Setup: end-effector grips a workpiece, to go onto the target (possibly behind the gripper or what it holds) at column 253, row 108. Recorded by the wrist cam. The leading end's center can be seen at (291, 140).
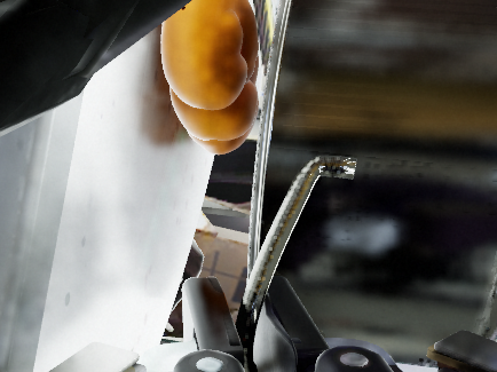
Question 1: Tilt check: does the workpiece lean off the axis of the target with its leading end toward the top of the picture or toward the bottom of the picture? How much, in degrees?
0.2° down
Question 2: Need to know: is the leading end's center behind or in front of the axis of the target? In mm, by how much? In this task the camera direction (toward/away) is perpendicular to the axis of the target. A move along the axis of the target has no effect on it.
Hard to tell from this view: probably between 8.0 mm in front and 2.0 mm behind. A closer look or another angle would help.
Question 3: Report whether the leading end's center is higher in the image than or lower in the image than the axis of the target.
lower
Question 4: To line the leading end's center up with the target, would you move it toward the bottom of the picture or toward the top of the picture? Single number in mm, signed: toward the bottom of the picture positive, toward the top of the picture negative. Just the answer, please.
-8.3
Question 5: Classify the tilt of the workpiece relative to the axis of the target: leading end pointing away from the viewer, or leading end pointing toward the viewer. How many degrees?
1.0° away
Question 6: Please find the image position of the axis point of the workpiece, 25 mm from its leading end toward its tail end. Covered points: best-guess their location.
(379, 148)
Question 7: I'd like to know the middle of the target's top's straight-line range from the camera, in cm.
23.9 cm
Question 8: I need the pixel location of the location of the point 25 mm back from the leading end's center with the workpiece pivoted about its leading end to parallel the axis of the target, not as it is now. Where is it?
(379, 148)
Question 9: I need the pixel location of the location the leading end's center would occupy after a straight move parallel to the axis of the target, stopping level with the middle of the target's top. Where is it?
(247, 135)
